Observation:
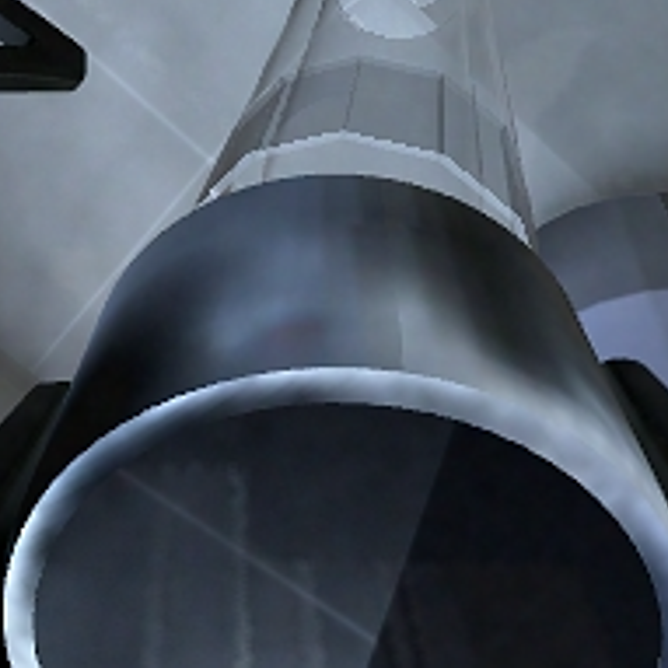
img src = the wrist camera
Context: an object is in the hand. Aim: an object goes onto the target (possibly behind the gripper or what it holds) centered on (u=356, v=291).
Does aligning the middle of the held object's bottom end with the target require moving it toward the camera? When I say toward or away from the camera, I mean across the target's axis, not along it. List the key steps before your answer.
Leading end at [336, 398], target at [356, 291]
Gap along the axis ≈ 24.9 mm
Pushed straight on, it lands at [355, 270]
Its miss has a component of 20.8 px toward the camera
Scale that way ≈ 4.86 px/mm
Offset = 20.8 / 4.86 = 4.3 mm
Answer: no
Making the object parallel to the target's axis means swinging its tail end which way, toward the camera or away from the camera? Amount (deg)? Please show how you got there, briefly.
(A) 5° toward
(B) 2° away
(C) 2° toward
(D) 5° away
If it were straight, the object would be seen about 49° from end-on
It's seen about 44° from end-on
Its tail end leans 49 - 44 = 5° toward the camera, so its leading end points away from the camera
Answer: D
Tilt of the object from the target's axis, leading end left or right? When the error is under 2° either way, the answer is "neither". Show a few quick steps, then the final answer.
Leading end at [336, 398]
30 mm back along its center line: [342, 645]
If it were straight, that would be at [297, 659]
The difference has a component of 42.8 px right
At about 10.67 px/mm, that's 42.8 / 10.67 = 4.0 mm
Its tail end leans asin(4.0 / 30) = 8° that way, so its leading end points left
Answer: left
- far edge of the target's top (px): [337, 422]
